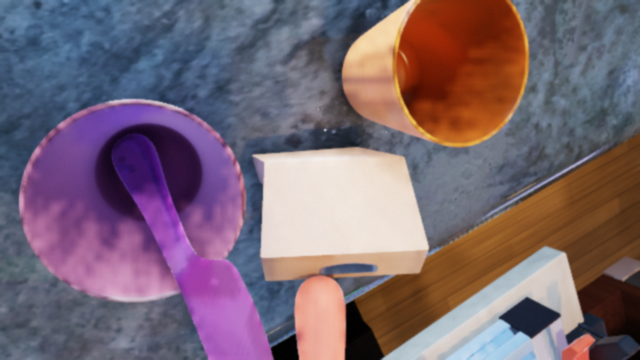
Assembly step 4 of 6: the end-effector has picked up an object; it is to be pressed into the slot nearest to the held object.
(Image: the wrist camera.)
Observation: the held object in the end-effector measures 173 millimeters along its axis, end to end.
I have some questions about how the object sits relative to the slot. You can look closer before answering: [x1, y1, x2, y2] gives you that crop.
[210, 160, 410, 360]
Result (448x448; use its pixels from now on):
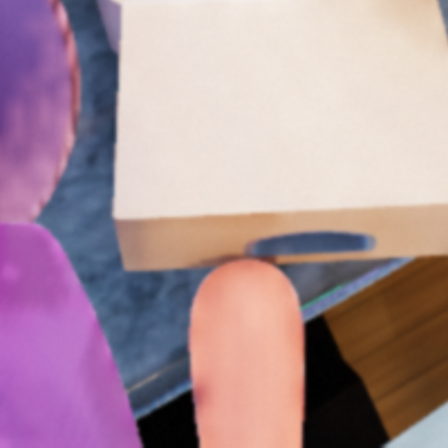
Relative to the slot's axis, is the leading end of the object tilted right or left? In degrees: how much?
1 degree right
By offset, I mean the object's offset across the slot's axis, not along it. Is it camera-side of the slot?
No.
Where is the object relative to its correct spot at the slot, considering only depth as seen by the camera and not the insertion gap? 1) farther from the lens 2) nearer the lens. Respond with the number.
1
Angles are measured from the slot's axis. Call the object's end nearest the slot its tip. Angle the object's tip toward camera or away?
toward
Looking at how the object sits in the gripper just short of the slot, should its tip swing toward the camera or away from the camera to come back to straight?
Its tip should swing 3° toward the camera.
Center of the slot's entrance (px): (310, 243)
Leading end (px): (245, 265)
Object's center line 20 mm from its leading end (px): (249, 356)
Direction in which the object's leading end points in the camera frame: [-0.04, -0.71, 0.70]
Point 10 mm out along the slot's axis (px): (315, 288)
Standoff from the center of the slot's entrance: 1.4 mm
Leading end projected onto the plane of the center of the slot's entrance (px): (245, 259)
